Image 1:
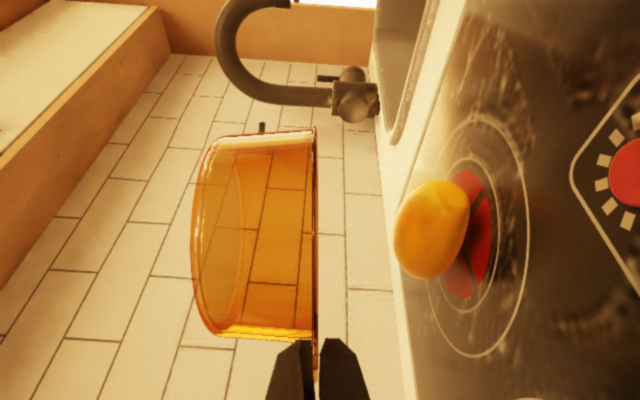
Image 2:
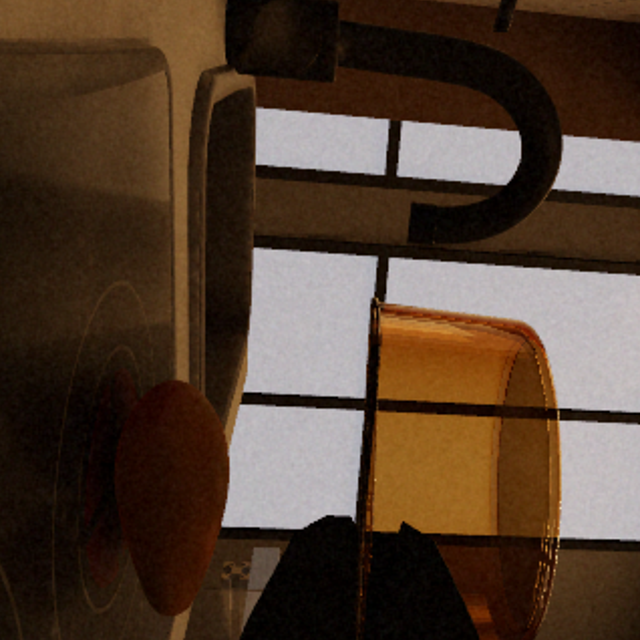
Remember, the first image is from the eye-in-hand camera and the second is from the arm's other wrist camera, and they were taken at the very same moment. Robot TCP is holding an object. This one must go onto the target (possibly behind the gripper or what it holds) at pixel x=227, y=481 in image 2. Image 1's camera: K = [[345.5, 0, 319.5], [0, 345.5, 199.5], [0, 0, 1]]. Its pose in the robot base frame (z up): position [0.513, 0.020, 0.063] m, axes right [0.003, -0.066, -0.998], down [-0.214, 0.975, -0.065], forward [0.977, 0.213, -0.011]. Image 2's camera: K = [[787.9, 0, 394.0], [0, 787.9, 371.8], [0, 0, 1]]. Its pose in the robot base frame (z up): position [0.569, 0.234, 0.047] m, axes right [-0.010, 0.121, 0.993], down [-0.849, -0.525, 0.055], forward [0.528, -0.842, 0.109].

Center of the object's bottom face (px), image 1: (316,233)
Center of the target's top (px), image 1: (395,231)
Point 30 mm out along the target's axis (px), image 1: (321,226)
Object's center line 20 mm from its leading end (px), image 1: (267,233)
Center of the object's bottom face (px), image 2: (363,476)
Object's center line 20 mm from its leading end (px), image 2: (446,479)
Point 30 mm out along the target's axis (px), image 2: (354,486)
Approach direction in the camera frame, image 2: [-0.99, -0.06, -0.11]
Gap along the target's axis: 32 mm
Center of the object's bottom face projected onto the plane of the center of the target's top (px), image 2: (227,471)
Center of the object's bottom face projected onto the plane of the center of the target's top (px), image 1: (394,238)
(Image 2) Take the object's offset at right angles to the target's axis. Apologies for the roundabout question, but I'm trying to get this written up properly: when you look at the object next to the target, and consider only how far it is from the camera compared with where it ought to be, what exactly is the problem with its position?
It's too close to the camera
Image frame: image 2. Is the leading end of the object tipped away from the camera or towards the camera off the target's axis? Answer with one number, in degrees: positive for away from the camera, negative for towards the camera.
4
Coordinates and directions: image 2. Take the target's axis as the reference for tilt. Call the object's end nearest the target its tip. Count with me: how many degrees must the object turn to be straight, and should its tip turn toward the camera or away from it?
4 degrees, toward the camera.
